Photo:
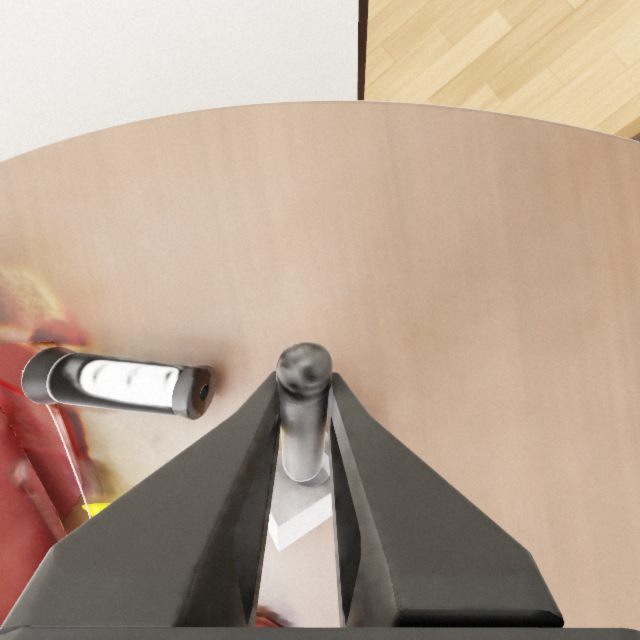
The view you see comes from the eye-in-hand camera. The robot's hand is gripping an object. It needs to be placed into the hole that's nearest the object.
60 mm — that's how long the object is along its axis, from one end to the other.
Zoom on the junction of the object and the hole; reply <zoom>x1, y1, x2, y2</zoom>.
<zoom>170, 310, 370, 510</zoom>
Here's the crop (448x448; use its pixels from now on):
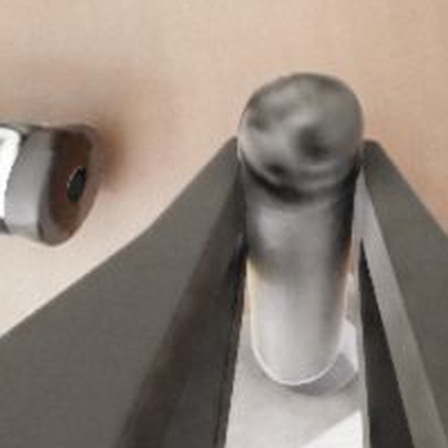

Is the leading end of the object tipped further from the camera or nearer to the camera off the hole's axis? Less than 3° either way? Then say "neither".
neither

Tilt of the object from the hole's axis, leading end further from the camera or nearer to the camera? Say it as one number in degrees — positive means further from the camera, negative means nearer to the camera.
1

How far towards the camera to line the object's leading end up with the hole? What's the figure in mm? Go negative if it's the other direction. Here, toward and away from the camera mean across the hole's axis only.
-1

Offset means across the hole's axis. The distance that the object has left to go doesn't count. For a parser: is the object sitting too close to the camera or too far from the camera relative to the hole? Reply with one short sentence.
It is too close to the camera.
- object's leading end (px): (296, 349)
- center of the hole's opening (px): (315, 351)
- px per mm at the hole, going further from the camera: 5.1
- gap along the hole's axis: 2 mm
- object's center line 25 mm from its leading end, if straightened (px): (298, 262)
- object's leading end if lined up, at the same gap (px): (315, 343)
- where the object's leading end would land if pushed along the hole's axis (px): (296, 357)
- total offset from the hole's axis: 4 mm
